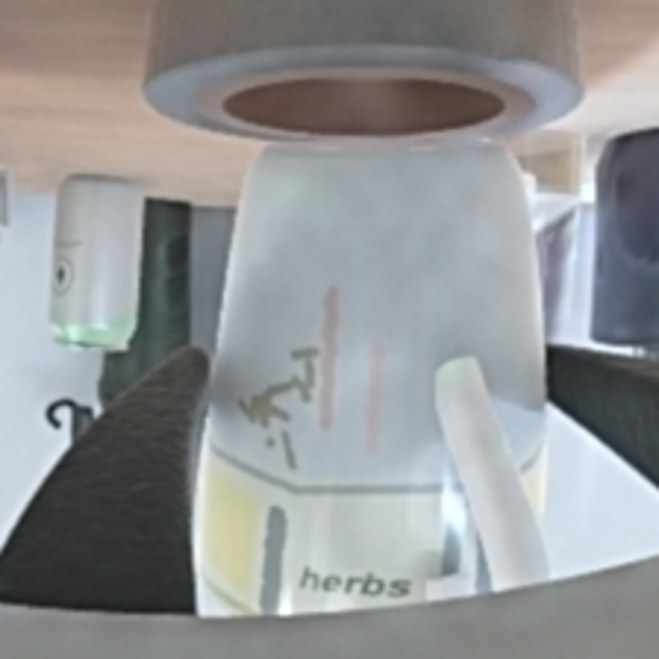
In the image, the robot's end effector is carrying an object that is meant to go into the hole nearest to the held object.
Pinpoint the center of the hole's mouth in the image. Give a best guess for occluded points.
[363, 111]
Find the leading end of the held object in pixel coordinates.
[385, 144]
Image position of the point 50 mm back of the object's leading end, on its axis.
[378, 395]
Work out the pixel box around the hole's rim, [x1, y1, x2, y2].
[221, 76, 505, 136]
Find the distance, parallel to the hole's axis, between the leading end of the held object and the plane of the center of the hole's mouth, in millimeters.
7.7 mm
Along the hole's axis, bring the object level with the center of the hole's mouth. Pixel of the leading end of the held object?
[385, 104]
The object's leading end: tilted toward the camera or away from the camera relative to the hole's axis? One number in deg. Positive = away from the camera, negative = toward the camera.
-12
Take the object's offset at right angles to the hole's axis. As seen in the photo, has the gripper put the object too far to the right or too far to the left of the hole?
It has put it too far to the right.
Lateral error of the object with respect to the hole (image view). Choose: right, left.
Right
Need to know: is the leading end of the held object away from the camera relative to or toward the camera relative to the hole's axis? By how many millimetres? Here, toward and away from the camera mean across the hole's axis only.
Unclear from this view: somewhere between 10.0 mm toward and 2.0 mm away. A closer look or another angle would help.
